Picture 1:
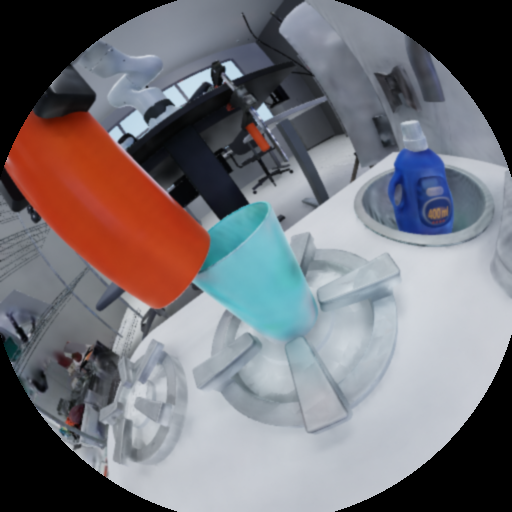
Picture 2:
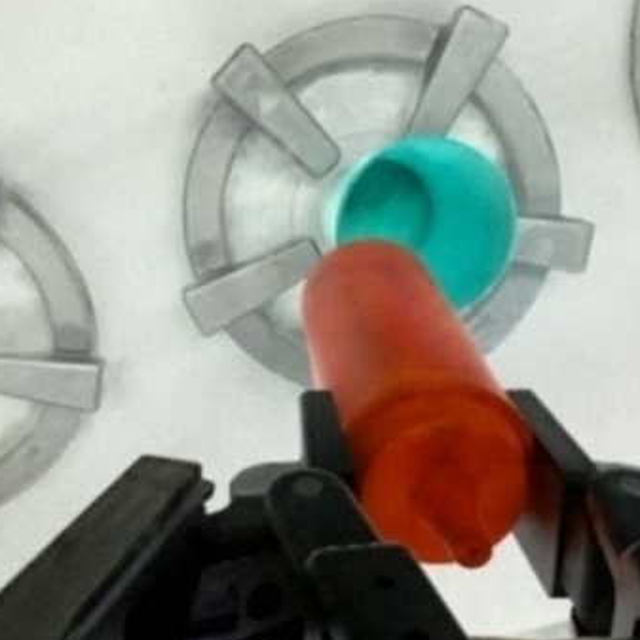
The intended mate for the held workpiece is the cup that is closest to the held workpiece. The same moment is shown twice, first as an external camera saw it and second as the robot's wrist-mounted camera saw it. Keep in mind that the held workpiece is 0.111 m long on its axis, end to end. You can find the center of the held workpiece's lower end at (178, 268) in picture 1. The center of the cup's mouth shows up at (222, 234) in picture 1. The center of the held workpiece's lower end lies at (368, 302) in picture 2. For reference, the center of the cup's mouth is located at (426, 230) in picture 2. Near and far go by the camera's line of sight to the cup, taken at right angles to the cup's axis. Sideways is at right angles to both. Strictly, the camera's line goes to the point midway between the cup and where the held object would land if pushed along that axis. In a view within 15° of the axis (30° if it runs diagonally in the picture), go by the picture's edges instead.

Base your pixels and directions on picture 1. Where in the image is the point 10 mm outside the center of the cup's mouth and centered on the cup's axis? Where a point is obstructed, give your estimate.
(208, 216)

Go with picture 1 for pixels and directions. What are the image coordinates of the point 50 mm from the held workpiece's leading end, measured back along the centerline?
(80, 178)

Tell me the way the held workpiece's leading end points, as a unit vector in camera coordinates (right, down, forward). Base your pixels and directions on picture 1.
[0.55, 0.60, 0.58]

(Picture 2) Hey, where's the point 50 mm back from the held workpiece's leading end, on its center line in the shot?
(399, 377)

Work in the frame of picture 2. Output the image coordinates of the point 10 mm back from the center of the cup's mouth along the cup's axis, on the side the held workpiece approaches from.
(436, 233)

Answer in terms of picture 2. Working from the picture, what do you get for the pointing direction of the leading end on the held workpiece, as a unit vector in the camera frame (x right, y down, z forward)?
[0.02, -0.33, 0.94]

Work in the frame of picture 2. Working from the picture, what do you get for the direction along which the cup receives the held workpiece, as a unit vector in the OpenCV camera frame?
[-0.03, -0.19, 0.98]

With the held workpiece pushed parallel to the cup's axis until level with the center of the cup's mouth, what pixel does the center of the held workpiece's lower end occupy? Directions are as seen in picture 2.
(365, 299)

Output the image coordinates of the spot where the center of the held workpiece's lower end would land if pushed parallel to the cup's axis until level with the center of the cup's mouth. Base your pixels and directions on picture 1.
(185, 275)

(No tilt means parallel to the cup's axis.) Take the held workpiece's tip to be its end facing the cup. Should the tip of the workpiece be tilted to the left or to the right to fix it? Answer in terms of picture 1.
The tip should be tilted to the left.

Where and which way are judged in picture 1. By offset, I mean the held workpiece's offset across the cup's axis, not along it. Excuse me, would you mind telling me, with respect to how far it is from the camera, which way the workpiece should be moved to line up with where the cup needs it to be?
Farther from the camera

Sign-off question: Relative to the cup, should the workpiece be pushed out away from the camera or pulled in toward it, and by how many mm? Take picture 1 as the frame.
Out away from the camera, 8 mm

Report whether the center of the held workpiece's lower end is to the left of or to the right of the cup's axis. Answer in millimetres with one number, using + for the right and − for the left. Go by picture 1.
-23

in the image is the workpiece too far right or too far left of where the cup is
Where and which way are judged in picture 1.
too far left

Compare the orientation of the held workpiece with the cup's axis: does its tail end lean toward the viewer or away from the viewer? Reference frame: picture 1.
Toward

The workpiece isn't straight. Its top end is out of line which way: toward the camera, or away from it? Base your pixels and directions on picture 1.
toward
